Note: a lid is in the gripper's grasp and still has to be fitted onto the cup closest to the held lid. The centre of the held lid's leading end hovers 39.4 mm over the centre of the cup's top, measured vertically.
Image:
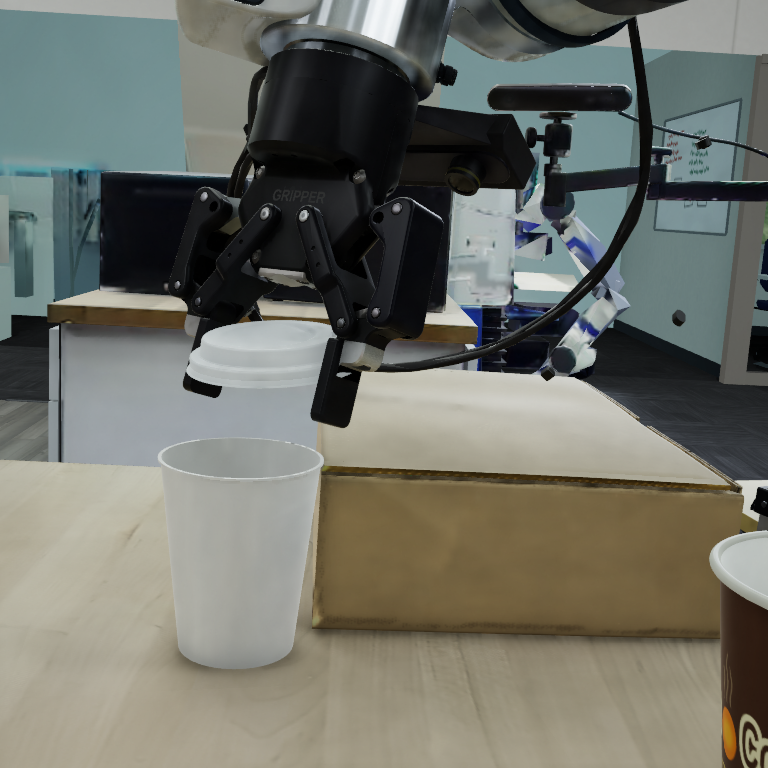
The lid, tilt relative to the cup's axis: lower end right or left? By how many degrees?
Right, 4°
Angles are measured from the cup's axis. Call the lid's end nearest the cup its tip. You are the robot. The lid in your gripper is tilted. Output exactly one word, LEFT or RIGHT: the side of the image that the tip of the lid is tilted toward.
RIGHT
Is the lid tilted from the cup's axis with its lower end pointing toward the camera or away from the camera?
Away
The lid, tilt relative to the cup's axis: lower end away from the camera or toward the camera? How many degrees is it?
Away, 5°
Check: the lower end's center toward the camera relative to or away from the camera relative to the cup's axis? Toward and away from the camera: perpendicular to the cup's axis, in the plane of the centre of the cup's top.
Away
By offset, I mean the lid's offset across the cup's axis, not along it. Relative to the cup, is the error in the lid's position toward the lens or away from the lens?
Away from the lens
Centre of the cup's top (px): (241, 456)
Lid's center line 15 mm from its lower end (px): (272, 335)
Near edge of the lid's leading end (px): (274, 388)
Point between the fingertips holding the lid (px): (255, 428)
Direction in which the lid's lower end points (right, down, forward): [0.01, 0.96, 0.26]
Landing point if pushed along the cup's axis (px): (271, 444)
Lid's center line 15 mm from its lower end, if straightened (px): (274, 334)
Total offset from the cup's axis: 28 mm
